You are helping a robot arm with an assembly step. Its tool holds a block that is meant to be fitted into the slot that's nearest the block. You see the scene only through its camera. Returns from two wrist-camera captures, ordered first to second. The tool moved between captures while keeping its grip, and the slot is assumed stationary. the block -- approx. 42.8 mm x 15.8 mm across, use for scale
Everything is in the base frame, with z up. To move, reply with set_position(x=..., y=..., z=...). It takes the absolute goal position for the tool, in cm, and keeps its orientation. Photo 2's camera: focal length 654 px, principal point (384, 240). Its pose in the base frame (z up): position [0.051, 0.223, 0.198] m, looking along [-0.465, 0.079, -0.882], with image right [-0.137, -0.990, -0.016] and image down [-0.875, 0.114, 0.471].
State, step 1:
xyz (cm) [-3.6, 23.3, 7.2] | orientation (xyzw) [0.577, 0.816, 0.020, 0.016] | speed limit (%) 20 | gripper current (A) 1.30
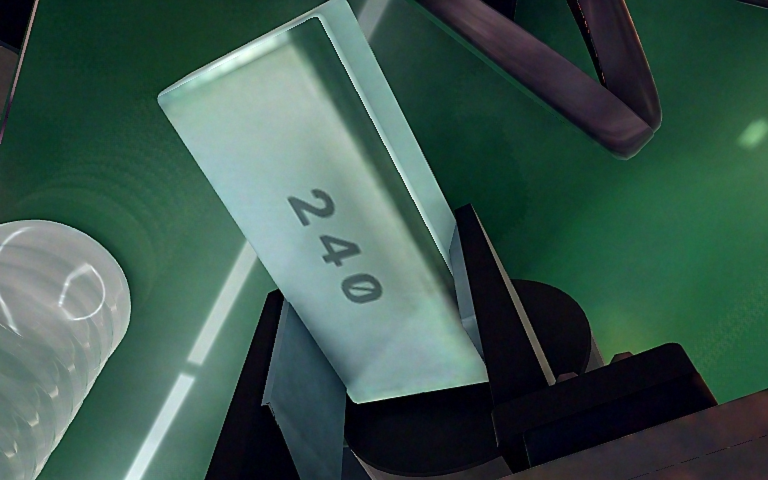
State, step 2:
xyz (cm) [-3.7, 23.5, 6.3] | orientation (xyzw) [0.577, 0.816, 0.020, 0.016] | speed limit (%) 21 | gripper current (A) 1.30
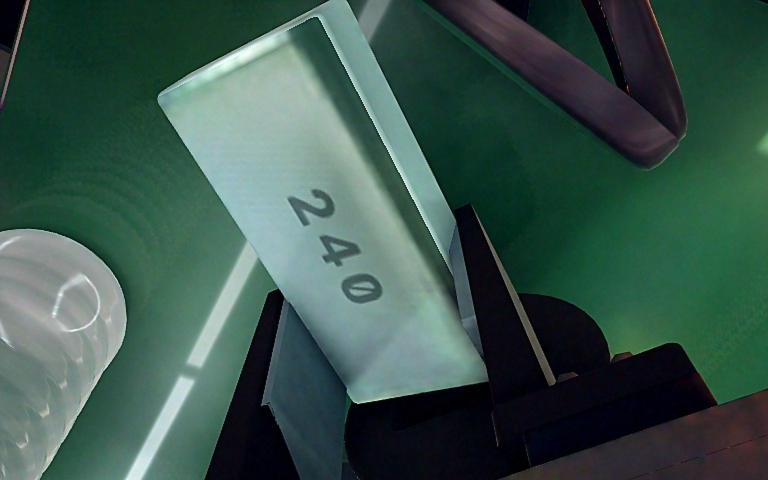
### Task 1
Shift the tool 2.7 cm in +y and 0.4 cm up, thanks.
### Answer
set_position(x=-3.7, y=26.2, z=6.7)

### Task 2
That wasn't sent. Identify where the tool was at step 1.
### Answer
[-3.6, 23.3, 7.2]

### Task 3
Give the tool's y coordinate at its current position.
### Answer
23.5 cm
